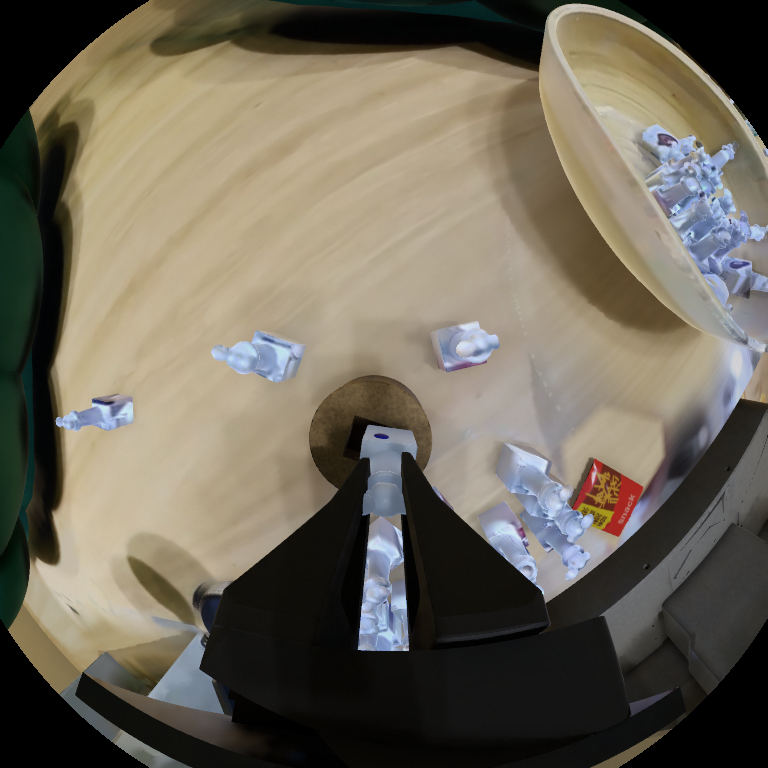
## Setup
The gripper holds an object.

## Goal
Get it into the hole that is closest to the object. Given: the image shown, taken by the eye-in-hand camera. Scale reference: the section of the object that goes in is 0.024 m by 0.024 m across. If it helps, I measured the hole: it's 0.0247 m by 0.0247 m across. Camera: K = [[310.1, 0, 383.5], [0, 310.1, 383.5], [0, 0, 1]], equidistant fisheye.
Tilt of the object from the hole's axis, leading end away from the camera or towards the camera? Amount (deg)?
Away, 3°

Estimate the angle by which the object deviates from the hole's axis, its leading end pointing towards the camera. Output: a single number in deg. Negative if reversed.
-3

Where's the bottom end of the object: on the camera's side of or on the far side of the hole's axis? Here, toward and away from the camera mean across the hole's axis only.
Far side

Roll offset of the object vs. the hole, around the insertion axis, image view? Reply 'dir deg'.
ccw 10

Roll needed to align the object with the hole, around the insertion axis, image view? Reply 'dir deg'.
cw 10

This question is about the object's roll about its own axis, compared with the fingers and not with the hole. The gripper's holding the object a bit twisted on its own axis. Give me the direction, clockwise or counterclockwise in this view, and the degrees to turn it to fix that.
Counterclockwise, 8°

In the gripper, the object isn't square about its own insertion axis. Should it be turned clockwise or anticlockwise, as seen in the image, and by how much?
anticlockwise, 8°

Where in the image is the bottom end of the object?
(387, 449)

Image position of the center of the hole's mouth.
(369, 443)

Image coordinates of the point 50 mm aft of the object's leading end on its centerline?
(385, 482)

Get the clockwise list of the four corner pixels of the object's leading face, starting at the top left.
(367, 424), (412, 430), (405, 472), (362, 466)

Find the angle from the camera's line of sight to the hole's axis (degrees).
18°

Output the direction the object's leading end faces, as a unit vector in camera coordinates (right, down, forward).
[0.02, -0.05, 1.00]

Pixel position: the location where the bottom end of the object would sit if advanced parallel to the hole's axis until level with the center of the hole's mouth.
(387, 448)
